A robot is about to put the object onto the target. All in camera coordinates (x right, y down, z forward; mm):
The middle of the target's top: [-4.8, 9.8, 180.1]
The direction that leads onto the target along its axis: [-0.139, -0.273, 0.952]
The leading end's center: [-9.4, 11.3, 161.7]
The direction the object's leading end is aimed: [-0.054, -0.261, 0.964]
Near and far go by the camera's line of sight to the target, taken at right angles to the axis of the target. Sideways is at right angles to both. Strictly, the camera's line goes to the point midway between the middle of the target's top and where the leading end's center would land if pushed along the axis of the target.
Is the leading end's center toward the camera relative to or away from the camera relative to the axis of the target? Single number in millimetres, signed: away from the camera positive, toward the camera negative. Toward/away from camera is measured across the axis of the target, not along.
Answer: -5.3
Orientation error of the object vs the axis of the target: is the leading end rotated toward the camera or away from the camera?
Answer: away
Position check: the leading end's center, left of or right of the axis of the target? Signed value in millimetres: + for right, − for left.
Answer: -5.8
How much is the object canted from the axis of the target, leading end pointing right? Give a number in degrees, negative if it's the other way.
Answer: 4.5
